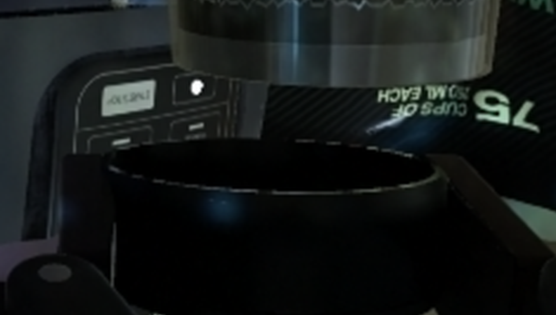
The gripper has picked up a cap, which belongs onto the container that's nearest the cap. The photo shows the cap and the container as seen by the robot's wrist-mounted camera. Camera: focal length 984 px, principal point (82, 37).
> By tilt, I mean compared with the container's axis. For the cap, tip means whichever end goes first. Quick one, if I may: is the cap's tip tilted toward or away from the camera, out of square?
Away
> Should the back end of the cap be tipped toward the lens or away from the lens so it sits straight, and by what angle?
Away from the lens, 5°
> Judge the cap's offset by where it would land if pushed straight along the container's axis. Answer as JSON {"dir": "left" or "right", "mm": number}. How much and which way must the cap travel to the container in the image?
{"dir": "right", "mm": 9.1}
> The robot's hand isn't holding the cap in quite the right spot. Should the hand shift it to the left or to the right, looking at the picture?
It should shift it to the right.
